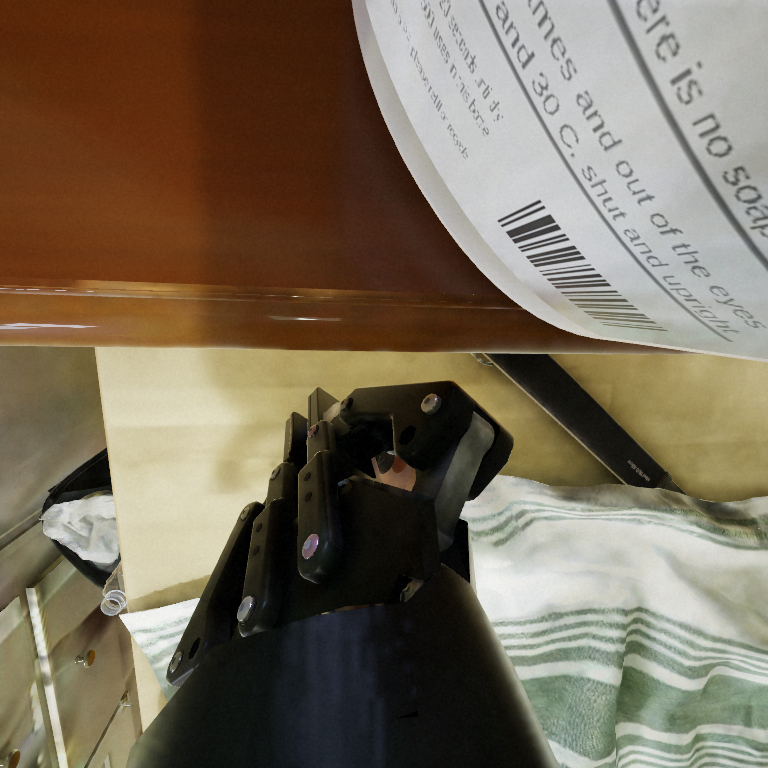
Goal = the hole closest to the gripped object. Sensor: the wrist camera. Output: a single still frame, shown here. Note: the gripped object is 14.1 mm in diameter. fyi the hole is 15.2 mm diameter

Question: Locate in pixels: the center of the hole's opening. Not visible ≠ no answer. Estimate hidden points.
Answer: (400, 459)
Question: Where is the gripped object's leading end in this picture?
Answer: (388, 463)
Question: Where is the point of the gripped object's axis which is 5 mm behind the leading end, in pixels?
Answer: (381, 459)
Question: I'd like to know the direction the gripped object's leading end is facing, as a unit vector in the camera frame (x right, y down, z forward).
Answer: [0.73, 0.55, 0.41]
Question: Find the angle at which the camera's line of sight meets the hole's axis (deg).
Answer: 57.3°
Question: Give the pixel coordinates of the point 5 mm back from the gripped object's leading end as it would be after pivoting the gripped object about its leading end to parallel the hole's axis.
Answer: (380, 461)
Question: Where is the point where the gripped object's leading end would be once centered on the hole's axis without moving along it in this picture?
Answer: (394, 457)
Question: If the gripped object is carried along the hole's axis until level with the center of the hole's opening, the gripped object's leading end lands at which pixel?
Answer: (394, 465)
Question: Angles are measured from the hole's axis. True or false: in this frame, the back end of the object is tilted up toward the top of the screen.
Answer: True
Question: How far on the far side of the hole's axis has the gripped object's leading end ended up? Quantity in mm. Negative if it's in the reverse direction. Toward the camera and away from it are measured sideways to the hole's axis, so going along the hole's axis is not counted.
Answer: 3.6
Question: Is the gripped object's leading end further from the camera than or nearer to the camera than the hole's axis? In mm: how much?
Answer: Further, 3.6 mm
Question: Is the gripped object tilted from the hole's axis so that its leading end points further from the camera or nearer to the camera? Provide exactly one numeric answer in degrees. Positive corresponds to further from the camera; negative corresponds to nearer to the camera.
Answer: 0.4
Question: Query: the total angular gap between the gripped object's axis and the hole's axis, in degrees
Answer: 11.4°
